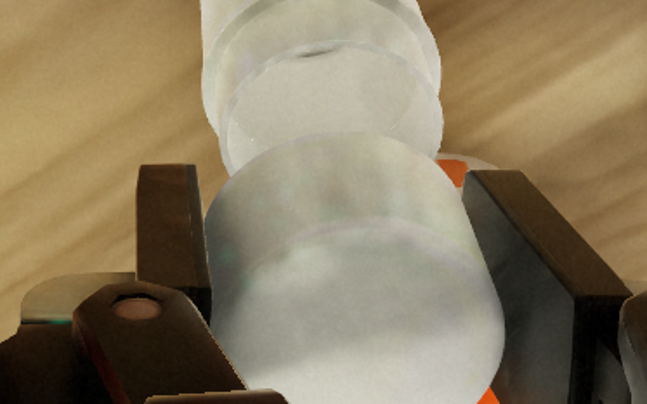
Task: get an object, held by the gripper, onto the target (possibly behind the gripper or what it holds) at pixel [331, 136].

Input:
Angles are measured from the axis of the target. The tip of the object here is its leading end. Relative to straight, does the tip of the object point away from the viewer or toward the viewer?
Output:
away

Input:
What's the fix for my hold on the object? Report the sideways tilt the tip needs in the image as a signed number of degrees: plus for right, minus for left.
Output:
2°

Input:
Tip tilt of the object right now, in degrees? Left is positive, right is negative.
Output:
+2°

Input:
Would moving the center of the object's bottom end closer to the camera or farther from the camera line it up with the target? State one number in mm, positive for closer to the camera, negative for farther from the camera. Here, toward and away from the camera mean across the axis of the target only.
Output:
2.3

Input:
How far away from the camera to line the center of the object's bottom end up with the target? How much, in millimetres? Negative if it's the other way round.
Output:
-2.3

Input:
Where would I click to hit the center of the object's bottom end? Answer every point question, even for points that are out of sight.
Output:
[332, 243]

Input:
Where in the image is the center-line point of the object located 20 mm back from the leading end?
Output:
[360, 355]

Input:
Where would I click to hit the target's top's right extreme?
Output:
[444, 115]

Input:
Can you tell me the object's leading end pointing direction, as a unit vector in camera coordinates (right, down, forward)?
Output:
[0.00, -0.46, 0.89]

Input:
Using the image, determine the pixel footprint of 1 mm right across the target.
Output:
7.6

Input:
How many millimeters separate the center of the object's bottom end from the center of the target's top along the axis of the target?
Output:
18.1 mm

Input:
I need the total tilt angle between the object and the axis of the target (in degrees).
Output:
4°
